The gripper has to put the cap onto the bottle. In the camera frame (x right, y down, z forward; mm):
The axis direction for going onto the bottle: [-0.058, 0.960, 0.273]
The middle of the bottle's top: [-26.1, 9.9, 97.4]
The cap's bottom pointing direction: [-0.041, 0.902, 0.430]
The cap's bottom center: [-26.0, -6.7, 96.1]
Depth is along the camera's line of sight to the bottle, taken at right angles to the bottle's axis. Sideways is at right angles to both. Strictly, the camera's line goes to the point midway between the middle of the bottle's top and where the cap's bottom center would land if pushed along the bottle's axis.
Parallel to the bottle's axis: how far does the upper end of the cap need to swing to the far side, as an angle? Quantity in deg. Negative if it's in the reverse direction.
+9

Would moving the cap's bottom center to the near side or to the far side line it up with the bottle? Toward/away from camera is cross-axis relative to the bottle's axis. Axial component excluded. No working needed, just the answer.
Near side

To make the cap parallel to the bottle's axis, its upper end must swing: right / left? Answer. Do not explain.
Right
